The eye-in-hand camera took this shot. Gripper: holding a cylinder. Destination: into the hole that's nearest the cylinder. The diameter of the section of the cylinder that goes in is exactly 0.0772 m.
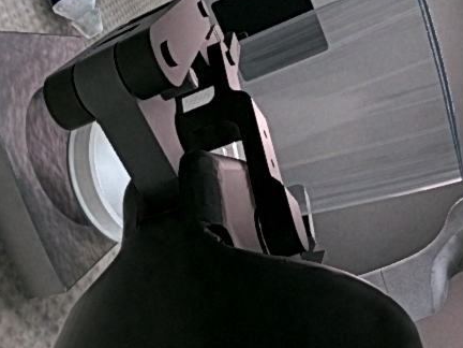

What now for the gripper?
Tilt the cylinder's rear end 4° toward the top of the picture and 15° away from the viewer, pivoting on its leading end. Shift the cylinder 15 mm toward the top of the picture and 8 mm away from the viewer. Then push it straight in.

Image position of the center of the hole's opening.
[75, 153]

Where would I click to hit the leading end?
[125, 167]

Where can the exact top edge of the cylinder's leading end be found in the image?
[103, 93]

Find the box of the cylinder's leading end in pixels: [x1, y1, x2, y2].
[65, 93, 172, 244]

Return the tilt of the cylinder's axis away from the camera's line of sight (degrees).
48

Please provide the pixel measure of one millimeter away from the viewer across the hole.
1.0

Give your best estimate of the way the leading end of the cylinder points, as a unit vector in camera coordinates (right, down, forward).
[-0.85, 0.28, 0.45]

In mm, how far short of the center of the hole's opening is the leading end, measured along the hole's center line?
30 mm

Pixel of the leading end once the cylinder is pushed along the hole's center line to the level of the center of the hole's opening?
[78, 183]

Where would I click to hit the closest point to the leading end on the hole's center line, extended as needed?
[120, 136]
